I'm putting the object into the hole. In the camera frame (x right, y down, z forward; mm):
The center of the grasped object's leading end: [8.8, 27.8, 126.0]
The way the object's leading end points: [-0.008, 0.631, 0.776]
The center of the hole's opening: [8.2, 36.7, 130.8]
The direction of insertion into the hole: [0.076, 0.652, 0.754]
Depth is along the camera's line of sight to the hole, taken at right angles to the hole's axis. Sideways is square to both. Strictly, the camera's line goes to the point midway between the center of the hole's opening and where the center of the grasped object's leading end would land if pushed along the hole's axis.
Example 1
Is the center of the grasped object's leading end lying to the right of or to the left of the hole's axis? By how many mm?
Right, 1.3 mm
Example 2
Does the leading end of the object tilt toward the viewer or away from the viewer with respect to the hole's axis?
Away
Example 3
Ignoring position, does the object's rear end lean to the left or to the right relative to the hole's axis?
Right
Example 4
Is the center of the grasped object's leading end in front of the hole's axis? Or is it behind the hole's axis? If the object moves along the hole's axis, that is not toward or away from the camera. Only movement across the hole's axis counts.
Behind
